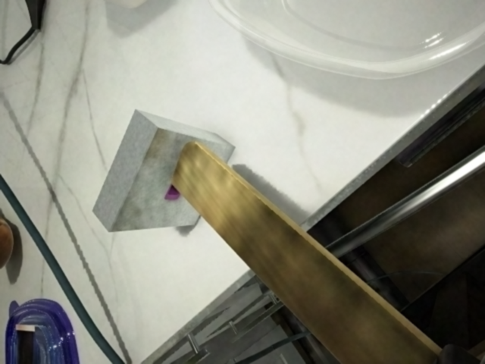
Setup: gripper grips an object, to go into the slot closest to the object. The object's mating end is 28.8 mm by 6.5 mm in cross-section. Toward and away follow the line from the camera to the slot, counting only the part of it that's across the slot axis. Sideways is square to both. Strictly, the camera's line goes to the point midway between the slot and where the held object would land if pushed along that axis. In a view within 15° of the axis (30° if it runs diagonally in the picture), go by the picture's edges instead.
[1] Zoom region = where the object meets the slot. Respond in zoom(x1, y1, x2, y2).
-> zoom(70, 50, 310, 290)
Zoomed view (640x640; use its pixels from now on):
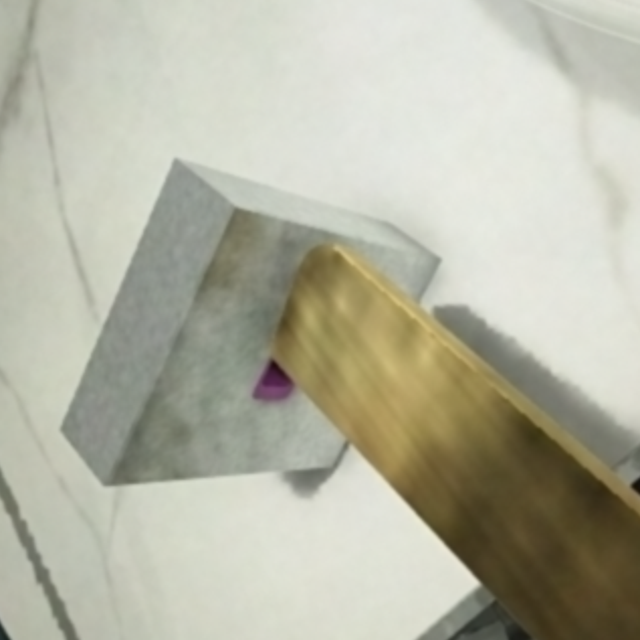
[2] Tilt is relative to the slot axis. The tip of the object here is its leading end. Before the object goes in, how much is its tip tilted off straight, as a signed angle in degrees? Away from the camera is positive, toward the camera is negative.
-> +14°
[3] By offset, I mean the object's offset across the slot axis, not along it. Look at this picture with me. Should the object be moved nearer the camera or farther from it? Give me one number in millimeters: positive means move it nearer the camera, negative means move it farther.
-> -18 mm
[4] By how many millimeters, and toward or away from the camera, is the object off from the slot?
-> 18 mm toward the camera.
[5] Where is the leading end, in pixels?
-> [300, 291]
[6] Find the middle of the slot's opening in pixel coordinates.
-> [303, 329]
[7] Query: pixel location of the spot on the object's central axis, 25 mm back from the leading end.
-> [354, 346]
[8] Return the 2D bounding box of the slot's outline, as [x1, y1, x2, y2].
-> [260, 266, 347, 386]
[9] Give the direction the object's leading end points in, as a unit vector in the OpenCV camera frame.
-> [-0.55, -0.47, 0.69]
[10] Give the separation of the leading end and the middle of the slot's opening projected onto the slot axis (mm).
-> 7
